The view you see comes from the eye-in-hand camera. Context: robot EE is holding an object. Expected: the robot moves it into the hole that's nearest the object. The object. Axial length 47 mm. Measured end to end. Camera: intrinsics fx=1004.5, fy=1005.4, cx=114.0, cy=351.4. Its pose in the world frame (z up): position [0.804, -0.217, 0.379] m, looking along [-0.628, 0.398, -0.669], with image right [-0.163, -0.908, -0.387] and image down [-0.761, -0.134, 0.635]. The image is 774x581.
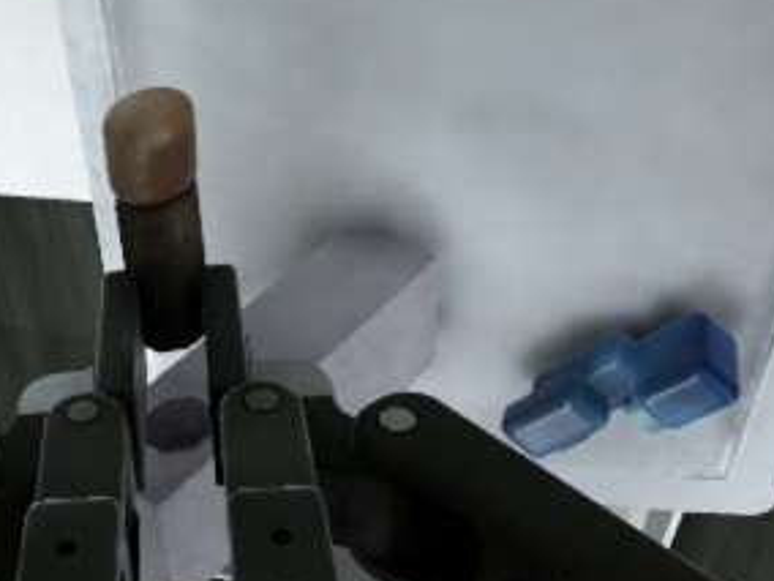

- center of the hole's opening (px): [178, 423]
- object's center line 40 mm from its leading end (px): [146, 144]
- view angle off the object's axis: 52°
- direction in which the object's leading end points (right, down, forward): [0.15, 0.76, 0.63]
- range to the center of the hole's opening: 20.4 cm
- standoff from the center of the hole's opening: 22 mm
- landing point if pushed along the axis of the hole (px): [188, 416]
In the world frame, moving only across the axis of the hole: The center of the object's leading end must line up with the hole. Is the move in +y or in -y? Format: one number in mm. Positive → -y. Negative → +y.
-1
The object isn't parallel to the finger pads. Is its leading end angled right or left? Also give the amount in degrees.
right, 3°
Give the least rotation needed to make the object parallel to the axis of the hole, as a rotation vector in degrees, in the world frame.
[0, 0, 0]
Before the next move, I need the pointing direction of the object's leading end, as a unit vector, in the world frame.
[-1.00, 0.01, 0.01]
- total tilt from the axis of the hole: 1°
